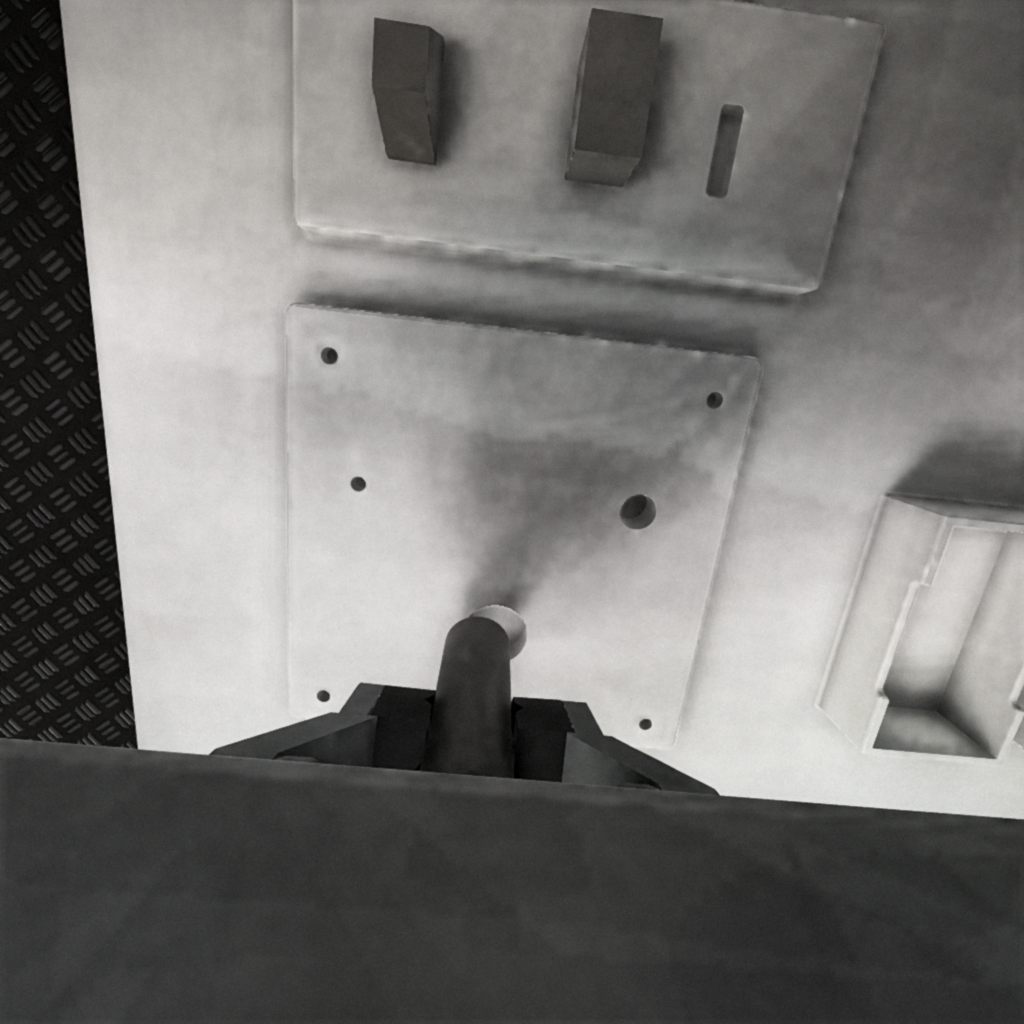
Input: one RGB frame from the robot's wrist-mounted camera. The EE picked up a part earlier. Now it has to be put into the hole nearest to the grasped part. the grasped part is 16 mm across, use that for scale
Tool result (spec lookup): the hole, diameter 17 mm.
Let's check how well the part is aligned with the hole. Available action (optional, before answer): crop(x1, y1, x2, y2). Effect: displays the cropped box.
crop(330, 600, 590, 860)
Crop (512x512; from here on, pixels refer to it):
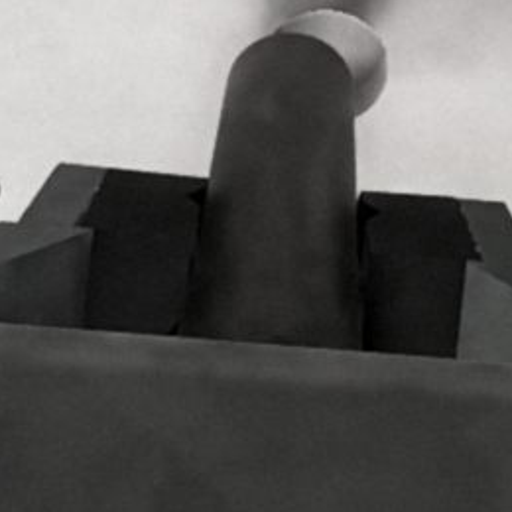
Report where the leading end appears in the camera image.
(290, 87)
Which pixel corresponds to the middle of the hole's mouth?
(325, 69)
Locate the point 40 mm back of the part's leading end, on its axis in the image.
(270, 332)
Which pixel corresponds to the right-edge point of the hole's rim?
(388, 72)
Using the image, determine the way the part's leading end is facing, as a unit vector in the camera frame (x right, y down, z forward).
[-0.02, -0.29, 0.96]
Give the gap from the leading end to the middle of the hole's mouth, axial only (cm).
1.0 cm
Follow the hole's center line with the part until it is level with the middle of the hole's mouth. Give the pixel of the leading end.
(294, 49)
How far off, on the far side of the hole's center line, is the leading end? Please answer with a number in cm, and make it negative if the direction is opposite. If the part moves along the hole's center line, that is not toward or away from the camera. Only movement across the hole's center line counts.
-0.3
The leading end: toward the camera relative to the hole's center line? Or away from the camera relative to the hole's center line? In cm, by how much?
toward, 0.3 cm
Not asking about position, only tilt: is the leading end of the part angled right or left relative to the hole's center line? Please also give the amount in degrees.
left, 1°
